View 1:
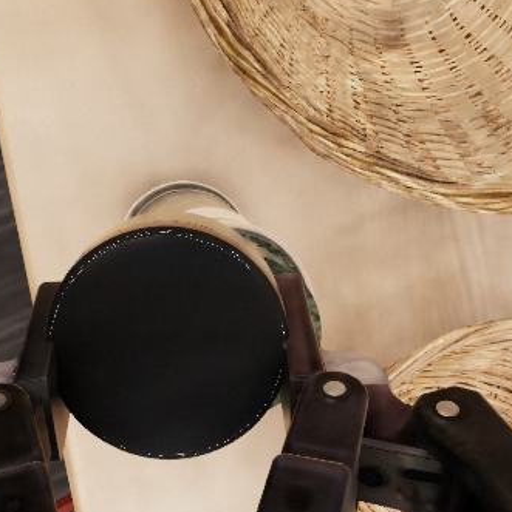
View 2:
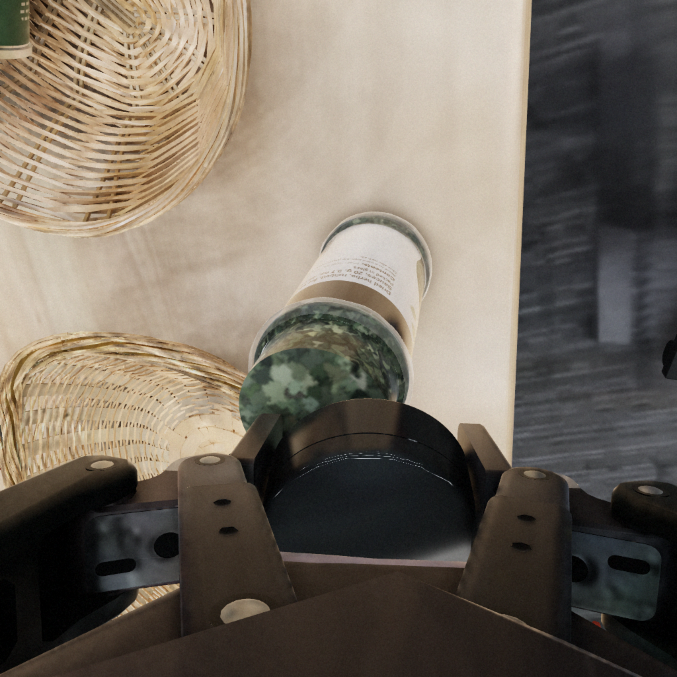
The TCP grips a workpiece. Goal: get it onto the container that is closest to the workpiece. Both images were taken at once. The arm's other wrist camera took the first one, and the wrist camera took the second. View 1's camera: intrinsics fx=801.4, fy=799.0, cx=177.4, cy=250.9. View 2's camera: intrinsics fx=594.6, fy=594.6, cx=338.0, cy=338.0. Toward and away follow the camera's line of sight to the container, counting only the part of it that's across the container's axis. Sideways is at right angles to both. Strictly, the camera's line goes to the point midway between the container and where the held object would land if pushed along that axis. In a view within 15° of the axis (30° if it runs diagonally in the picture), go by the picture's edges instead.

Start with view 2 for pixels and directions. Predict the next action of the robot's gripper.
Swing the workpiece's rear end 9 deg left, pivoting on its leading end. Shift the workpiece 18.6 mm left and 4.9 mm towards the camera. Then push it straight on.
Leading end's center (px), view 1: (171, 320)
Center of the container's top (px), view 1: (238, 337)
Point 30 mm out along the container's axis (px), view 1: (264, 381)
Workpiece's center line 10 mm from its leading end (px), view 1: (168, 333)
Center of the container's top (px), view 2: (313, 417)
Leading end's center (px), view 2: (368, 481)
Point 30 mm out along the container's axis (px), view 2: (281, 493)
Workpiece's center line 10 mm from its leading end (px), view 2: (368, 509)
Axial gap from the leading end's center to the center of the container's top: 11.5 mm
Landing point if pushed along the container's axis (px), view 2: (375, 453)
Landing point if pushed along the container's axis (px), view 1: (166, 306)

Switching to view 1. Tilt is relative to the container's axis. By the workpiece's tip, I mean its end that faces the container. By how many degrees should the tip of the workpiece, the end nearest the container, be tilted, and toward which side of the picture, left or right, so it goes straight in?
8° to the left

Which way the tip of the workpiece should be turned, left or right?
It should be turned to the left.
